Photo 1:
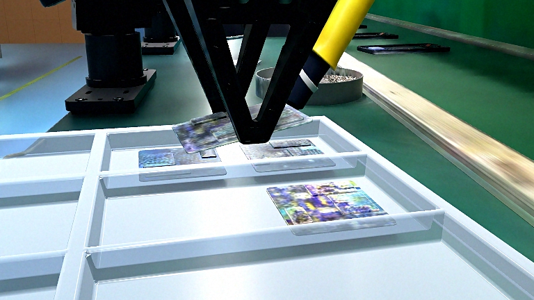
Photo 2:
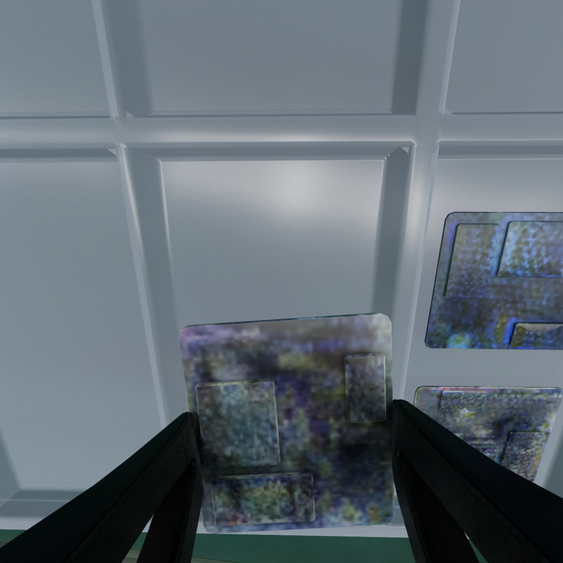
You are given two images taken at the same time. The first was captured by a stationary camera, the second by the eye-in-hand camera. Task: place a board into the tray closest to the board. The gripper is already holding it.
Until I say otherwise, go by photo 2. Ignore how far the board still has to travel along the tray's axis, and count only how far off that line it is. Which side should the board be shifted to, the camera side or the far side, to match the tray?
The far side, 8 mm.
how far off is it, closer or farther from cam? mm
closer, 8 mm
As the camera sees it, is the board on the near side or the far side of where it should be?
the near side
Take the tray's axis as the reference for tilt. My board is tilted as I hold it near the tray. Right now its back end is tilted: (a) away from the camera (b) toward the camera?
b
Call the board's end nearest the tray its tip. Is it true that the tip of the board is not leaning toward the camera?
Yes
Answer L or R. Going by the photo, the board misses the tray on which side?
R
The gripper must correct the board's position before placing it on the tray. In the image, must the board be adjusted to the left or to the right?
To the left
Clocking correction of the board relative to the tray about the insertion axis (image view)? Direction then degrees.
CW 4 deg
